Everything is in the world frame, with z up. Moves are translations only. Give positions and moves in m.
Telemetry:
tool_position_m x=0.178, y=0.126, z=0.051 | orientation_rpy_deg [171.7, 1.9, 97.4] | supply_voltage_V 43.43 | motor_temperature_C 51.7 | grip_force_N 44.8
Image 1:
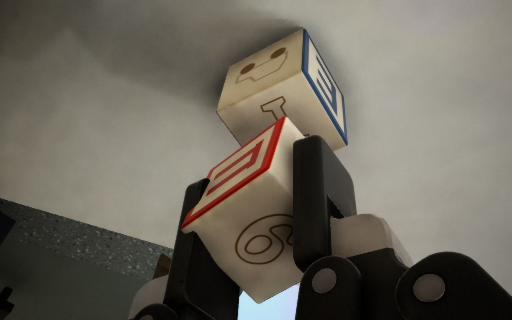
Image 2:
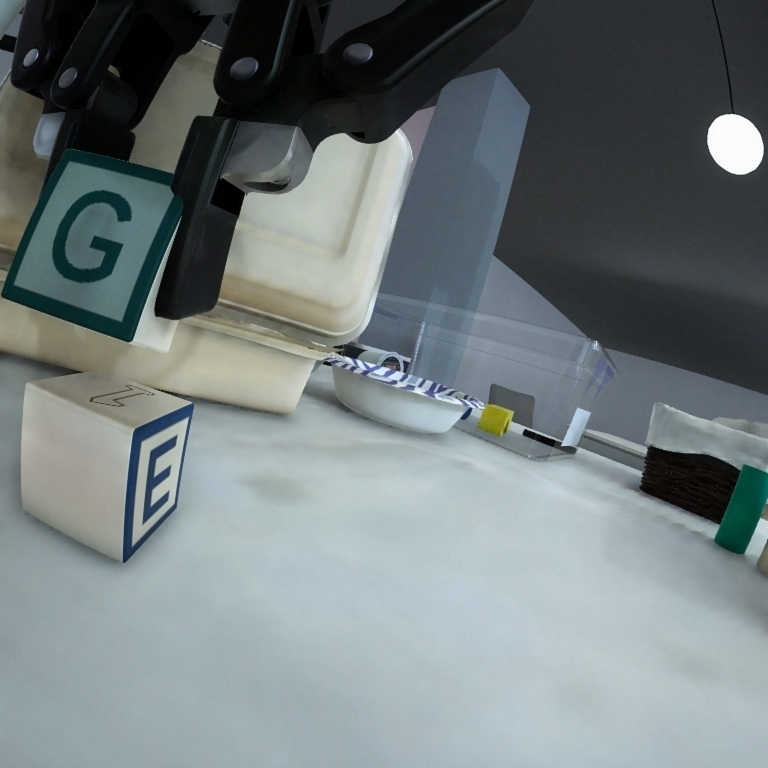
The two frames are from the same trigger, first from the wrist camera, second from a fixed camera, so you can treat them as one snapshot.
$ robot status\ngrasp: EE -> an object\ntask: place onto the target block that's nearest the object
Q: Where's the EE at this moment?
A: x=0.178, y=0.126, z=0.051
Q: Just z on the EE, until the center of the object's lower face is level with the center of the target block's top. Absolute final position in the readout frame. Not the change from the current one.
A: x=0.178, y=0.126, z=0.038
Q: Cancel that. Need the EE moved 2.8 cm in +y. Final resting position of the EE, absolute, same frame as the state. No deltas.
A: x=0.178, y=0.154, z=0.051
